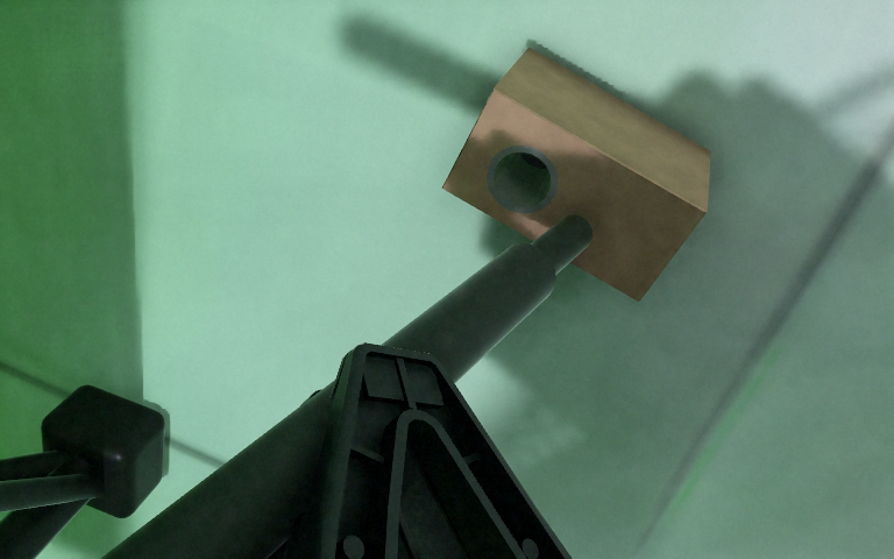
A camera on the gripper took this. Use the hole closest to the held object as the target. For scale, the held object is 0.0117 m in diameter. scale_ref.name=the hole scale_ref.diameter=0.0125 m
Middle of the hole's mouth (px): (521, 180)
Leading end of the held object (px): (576, 231)
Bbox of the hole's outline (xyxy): [493, 152, 550, 206]
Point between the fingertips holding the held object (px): (378, 389)
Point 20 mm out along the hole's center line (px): (500, 217)
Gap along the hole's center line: 7 mm
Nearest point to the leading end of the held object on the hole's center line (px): (514, 192)
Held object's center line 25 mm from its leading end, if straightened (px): (555, 288)
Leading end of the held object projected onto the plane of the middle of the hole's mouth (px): (581, 217)
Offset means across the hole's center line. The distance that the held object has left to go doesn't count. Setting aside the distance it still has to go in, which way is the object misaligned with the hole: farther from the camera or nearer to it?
Farther
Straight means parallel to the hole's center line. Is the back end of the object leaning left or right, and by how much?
Left, 15°
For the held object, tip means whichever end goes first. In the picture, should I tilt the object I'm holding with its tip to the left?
Yes
